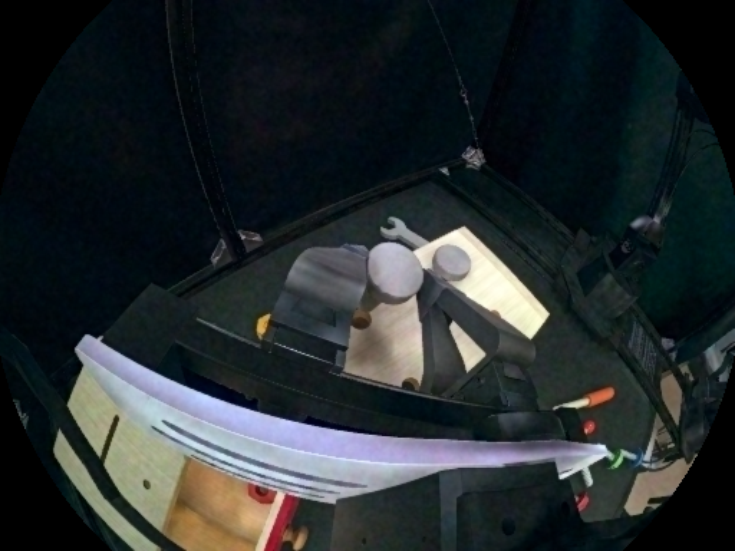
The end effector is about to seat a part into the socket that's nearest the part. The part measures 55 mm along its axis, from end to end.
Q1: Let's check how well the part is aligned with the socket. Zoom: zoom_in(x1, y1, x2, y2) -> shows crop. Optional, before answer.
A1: zoom_in(320, 240, 470, 390)
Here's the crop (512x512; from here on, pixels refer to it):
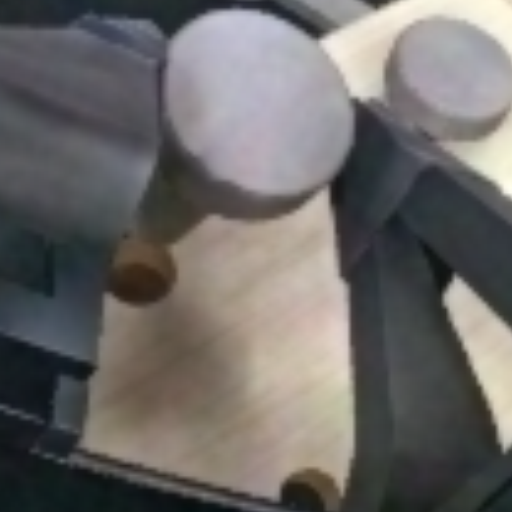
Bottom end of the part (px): (156,215)
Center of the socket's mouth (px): (138,270)
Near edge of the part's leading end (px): (149,246)
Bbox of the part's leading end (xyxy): [122, 182, 189, 248]
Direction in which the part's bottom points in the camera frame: [-0.30, 0.42, 0.85]
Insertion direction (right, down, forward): [-0.11, 0.58, 0.81]
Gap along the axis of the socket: 6.2 mm
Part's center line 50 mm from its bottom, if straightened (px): (187,63)
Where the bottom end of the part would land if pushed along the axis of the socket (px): (153,229)

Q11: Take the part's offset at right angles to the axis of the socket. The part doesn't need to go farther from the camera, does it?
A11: No, it doesn't.

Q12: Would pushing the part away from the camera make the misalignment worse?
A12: Yes

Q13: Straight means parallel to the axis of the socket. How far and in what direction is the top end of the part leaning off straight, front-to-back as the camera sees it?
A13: 7° toward the camera

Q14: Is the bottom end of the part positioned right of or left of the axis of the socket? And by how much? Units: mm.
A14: Right, 1.4 mm
